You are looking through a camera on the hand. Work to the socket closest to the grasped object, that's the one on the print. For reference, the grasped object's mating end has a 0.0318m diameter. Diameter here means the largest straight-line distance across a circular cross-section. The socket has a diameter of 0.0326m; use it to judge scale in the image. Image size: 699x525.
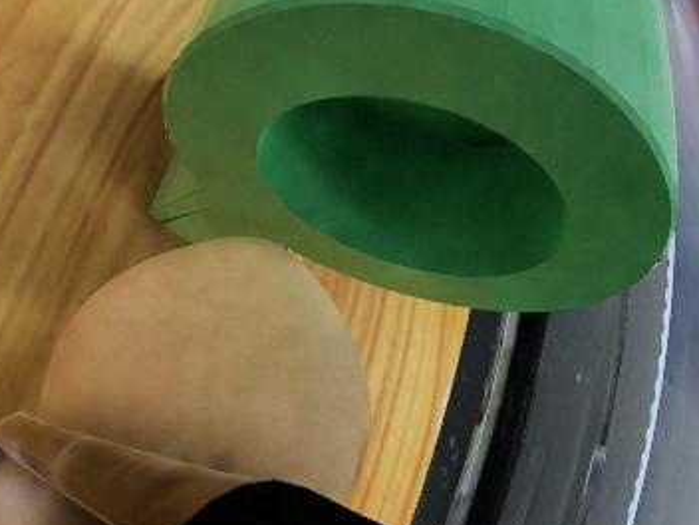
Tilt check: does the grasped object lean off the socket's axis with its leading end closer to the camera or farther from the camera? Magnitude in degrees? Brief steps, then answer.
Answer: If it were straight, the grasped object would be seen about 69° from end-on
It's seen about 71° from end-on
Its back end leans 71 - 69 = 2° farther from the camera, so its leading end points closer to the camera
Answer: closer, 2°
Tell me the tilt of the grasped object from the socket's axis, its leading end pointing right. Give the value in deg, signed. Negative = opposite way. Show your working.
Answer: Leading end at (269, 244)
20 mm back along its center line: (199, 429)
If it were straight, that would be at (200, 429)
The difference has a component of 1.2 px left
At about 10.24 px/mm, that's 1.2 / 10.24 = 0.1 mm
Its back end leans asin(0.1 / 20) = 0° that way
Answer: 0
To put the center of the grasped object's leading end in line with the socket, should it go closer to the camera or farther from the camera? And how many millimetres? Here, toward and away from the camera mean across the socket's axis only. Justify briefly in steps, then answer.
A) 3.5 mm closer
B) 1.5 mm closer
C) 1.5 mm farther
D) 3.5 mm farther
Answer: Leading end at (269, 244), socket at (408, 203)
Gap along the axis ≈ 7.8 mm
Pushed straight in, it lands at (291, 181)
Its miss has a component of 15.9 px farther from the camera
Scale that way ≈ 4.49 px/mm
Offset = 15.9 / 4.49 = 3.5 mm
Answer: A
